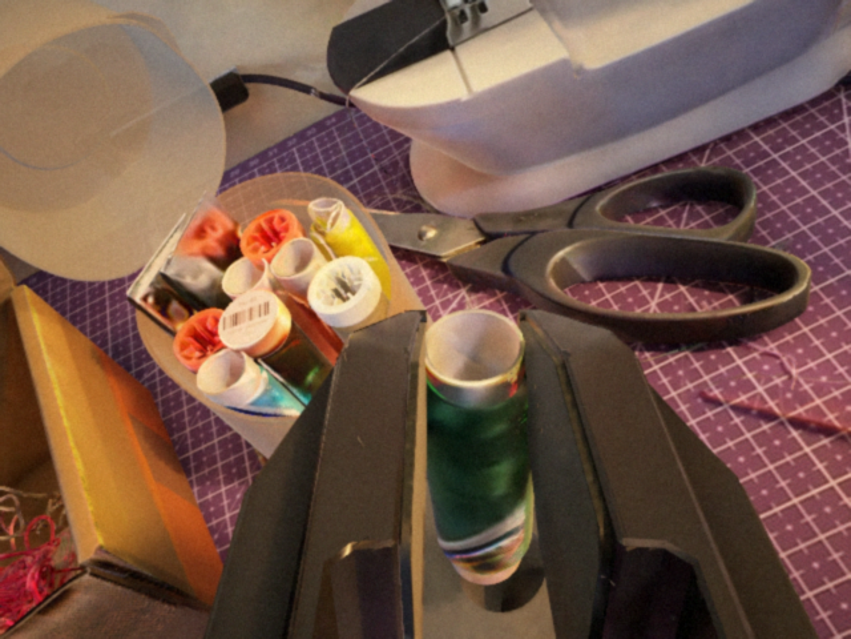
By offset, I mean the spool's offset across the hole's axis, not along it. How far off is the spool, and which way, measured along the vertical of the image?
2.1 mm toward the bottom
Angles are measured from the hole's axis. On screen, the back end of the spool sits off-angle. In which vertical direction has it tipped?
Up
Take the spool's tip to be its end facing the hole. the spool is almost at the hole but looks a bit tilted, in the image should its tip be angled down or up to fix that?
its tip should be angled up.
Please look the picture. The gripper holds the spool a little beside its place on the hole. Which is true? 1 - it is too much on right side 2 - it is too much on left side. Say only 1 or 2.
1
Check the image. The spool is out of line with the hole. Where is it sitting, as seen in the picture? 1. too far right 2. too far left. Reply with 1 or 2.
1
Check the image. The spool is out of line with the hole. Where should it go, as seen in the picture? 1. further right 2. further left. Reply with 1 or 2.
2
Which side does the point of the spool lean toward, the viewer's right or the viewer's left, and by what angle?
The viewer's left, 14.7°
